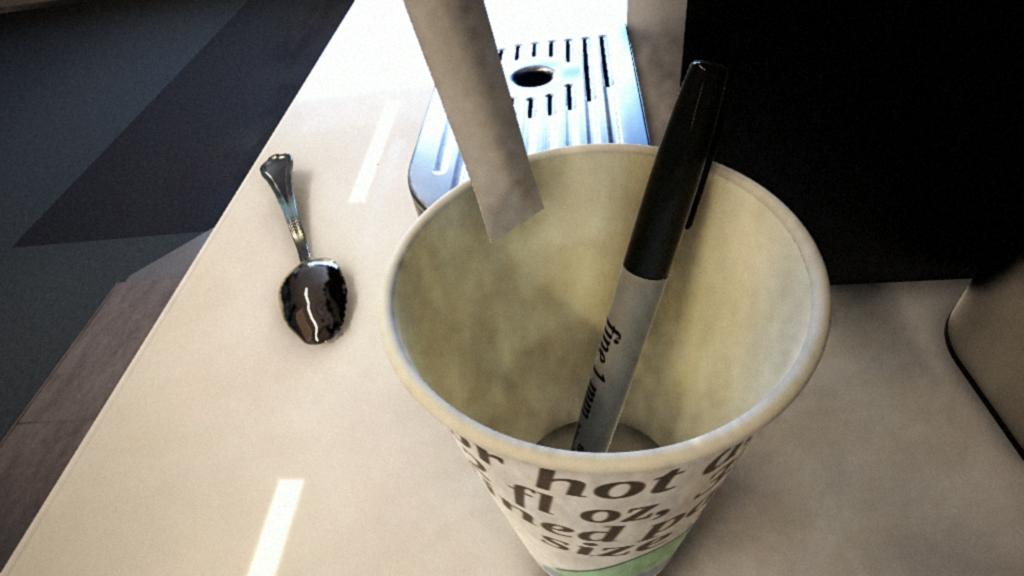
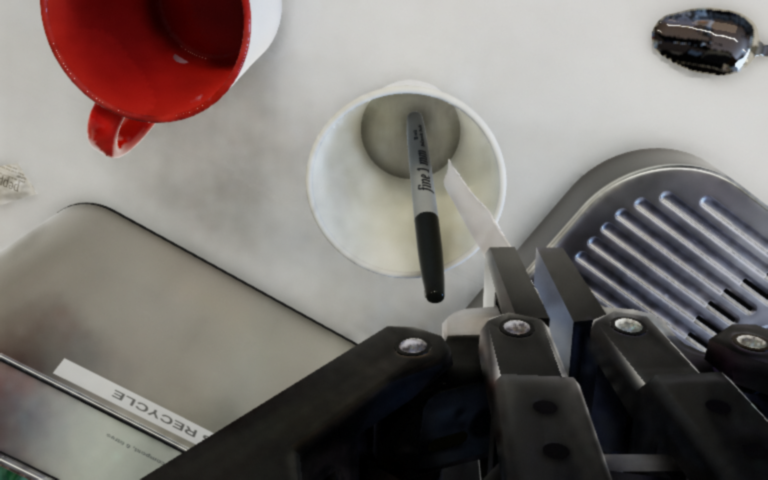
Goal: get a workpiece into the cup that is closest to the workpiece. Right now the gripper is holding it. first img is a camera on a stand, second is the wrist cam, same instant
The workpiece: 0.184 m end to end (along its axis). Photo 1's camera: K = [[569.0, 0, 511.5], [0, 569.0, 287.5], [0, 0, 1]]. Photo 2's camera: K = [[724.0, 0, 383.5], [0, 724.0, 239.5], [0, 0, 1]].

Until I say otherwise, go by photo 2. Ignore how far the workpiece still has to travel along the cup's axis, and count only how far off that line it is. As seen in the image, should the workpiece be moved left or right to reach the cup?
Left

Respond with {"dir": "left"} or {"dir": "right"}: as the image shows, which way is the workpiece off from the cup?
{"dir": "right"}

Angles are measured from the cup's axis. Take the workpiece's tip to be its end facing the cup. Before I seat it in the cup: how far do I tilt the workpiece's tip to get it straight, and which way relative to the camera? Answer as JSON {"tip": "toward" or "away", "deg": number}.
{"tip": "toward", "deg": 5.7}

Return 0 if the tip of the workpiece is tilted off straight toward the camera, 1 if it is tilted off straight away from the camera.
1

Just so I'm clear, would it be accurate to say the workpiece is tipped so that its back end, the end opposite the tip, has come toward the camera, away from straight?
Yes

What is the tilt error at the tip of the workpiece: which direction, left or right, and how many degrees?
Left, 4.0°

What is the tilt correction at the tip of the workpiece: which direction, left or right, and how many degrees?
Right, 4.0°

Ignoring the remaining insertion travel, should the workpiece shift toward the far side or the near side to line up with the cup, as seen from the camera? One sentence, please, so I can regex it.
It should shift toward the far side.
